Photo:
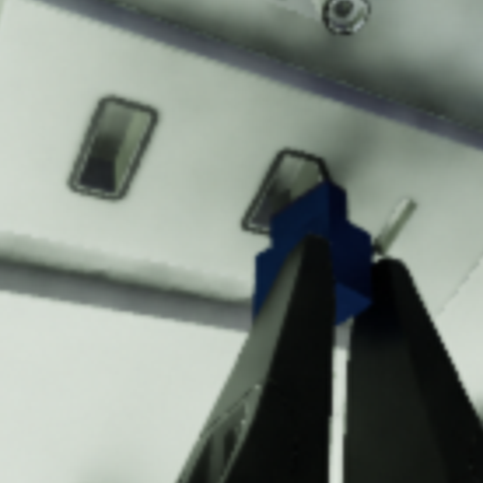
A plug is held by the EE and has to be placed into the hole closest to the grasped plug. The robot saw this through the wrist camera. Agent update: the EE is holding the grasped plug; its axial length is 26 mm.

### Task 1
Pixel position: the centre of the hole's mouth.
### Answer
x=288, y=196

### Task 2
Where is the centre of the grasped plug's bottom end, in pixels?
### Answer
x=311, y=205

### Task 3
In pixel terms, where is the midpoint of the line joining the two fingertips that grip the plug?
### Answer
x=334, y=256

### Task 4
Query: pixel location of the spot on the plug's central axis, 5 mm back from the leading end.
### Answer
x=312, y=224

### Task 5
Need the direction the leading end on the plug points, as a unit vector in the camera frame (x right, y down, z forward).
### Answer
[-0.05, -0.78, 0.62]

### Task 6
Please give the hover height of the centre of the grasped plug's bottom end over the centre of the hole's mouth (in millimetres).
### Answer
4.5

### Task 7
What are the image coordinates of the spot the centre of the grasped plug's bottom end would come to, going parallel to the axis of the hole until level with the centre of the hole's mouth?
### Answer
x=307, y=192

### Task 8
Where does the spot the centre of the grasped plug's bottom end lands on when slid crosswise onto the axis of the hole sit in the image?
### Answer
x=292, y=209

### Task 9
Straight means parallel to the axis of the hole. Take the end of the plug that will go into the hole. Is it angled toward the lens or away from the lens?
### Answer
Toward the lens

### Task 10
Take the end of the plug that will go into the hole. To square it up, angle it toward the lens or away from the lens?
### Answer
Away from the lens
